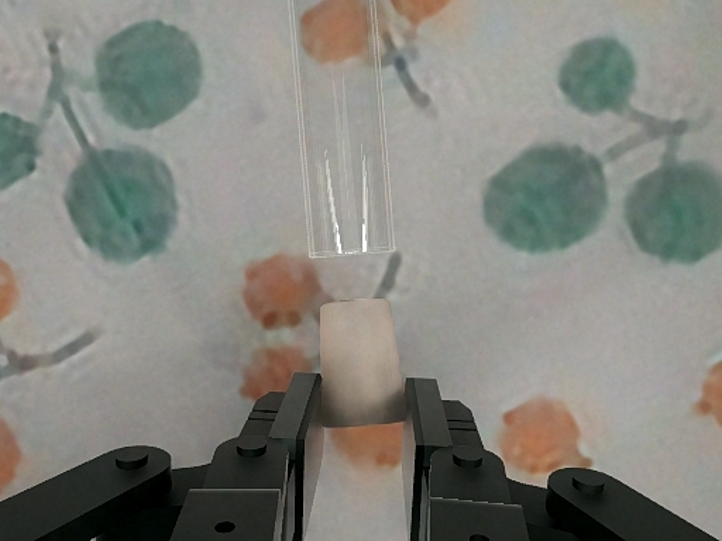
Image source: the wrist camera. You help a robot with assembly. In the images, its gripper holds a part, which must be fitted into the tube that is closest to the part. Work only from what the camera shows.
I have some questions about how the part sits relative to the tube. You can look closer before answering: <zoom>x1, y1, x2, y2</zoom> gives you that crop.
<zoom>200, 190, 500, 490</zoom>
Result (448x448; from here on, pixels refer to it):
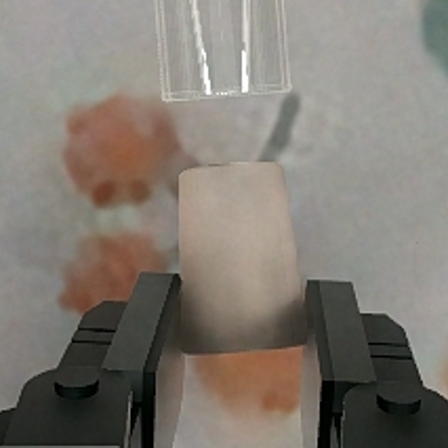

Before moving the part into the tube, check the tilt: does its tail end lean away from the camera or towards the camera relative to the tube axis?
Towards

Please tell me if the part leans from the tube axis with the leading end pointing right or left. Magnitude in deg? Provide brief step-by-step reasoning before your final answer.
Leading end at [231, 168]
20 mm back along its center line: [241, 301]
If it were straight, that would be at [241, 298]
The difference has a component of 0.4 px left
At about 6.6 px/mm, that's 0.4 / 6.6 = 0.1 mm
Its tail end leans asin(0.1 / 20) = 0° that way
=> 0°

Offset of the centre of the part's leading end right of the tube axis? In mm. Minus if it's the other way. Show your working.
Leading end at [231, 168], tube at [226, 96]
Gap along the axis ≈ 11.1 mm
Pushed straight in, it lands at [225, 96]
Its miss has a component of 1.4 px left
Scale that way ≈ 6.59 px/mm
Offset = 1.4 / 6.59 = 0.2 mm
=> -0.2
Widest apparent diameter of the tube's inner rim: 113 px
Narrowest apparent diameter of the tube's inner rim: 1 px
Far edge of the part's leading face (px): [231, 174]
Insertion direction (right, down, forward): [-0.08, -1.00, -0.03]
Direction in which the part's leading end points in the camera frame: [-0.08, -0.98, 0.16]
